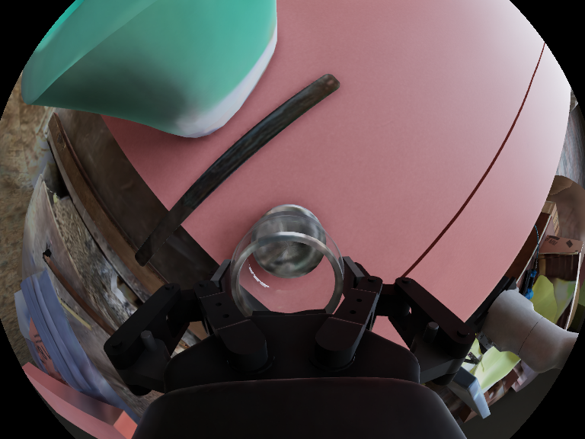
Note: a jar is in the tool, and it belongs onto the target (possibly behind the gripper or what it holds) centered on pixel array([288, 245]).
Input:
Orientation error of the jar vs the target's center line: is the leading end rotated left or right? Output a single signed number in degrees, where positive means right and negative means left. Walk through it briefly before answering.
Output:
Leading end at (287, 255)
50 mm back along its center line: (287, 280)
If it were straight, that would be at (285, 281)
The difference has a component of 1.2 px right
At about 1.6 px/mm, that's 1.2 / 1.6 = 0.7 mm
Its rear end leans asin(0.7 / 50) = 1° that way, so its leading end points left
Final answer: -1
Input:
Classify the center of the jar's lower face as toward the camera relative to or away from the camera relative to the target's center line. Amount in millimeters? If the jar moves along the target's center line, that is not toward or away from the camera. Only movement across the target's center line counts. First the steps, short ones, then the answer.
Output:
Leading end at (287, 255), target at (288, 245)
Gap along the axis ≈ 11.5 mm
Pushed straight on, it lands at (287, 250)
Its miss has a component of 5.1 px away from the camera
Scale that way ≈ 1.06 px/mm
Offset = 5.1 / 1.06 = 4.8 mm
Final answer: away, 4.8 mm
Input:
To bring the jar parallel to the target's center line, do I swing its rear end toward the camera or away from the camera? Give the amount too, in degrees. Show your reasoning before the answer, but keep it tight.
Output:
Leading end at (287, 255)
50 mm back along its center line: (287, 280)
If it were straight, that would be at (285, 281)
The difference has a component of 1.0 px toward the camera
At about 1.41 px/mm, that's 1.0 / 1.41 = 0.7 mm
Its rear end leans asin(0.7 / 50) = 1° that way, so its leading end points away from the camera
Final answer: away, 1 degree
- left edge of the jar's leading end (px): (245, 252)
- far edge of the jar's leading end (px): (285, 292)
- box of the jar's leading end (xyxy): [245, 213, 328, 291]
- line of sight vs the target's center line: 17 degrees
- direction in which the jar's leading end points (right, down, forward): [-0.02, -0.16, 0.99]
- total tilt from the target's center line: 1 degree
